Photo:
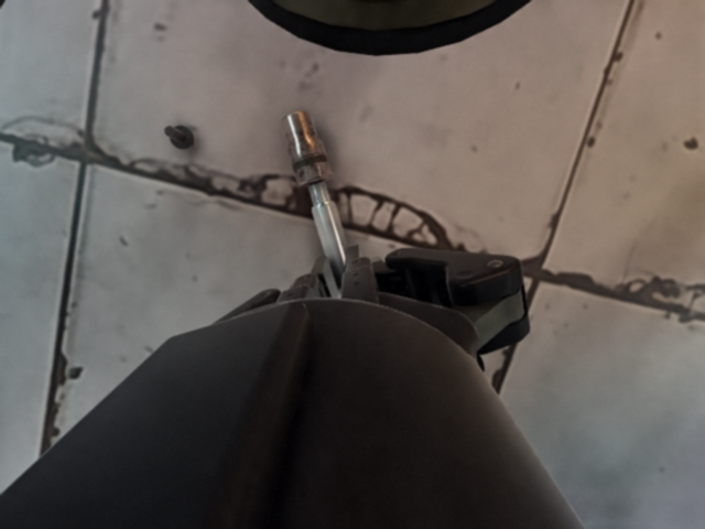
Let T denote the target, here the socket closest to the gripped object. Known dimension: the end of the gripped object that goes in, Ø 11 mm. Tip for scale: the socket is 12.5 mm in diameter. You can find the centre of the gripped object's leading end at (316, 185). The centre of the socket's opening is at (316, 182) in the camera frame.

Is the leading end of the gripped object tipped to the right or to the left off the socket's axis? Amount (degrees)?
Right, 1 degree
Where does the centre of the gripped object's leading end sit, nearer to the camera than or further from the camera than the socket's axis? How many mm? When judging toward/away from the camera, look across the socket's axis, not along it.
Can't tell exactly from this view: somewhere between 1 mm nearer and 16 mm further. A closer look or another angle would help.
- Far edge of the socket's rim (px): (316, 183)
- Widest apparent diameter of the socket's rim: 21 px
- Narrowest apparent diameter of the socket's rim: 3 px
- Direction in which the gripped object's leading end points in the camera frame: [-0.29, -0.95, -0.06]
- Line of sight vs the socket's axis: 81 degrees
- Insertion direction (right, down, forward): [-0.30, -0.94, -0.14]
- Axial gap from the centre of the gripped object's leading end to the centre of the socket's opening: 2 mm
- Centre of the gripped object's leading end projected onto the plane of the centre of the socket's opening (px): (316, 182)
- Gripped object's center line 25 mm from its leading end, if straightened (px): (329, 225)
